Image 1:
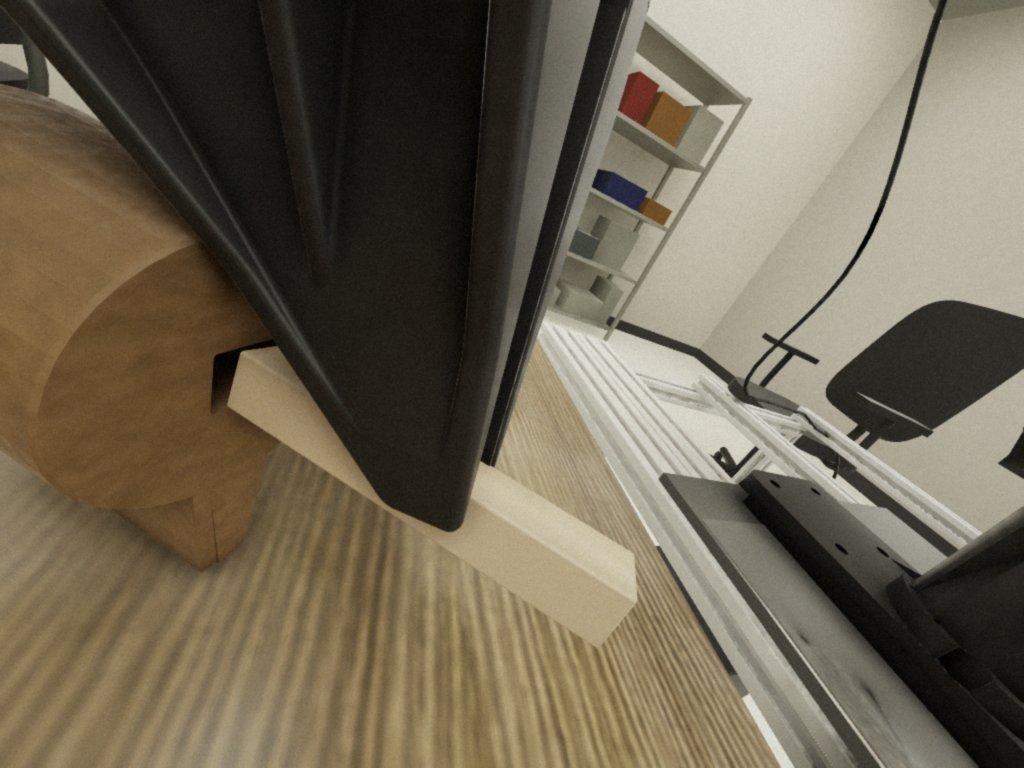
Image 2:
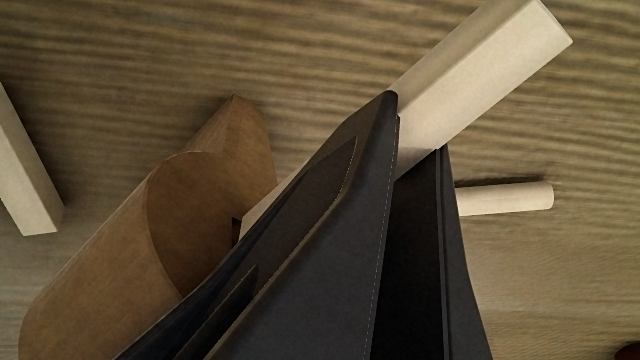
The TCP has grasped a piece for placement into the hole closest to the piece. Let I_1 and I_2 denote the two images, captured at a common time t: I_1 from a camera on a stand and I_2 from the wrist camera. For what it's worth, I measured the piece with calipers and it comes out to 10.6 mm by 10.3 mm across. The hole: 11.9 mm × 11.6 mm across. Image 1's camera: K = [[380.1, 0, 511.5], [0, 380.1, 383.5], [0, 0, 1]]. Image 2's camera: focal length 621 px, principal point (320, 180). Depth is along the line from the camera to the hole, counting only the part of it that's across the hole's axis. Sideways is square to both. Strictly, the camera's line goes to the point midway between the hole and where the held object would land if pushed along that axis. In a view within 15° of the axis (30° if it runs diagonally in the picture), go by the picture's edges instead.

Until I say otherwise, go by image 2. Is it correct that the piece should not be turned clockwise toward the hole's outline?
Yes

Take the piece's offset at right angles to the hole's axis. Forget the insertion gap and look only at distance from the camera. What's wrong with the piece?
Too close to the camera.

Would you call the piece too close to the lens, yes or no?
Yes
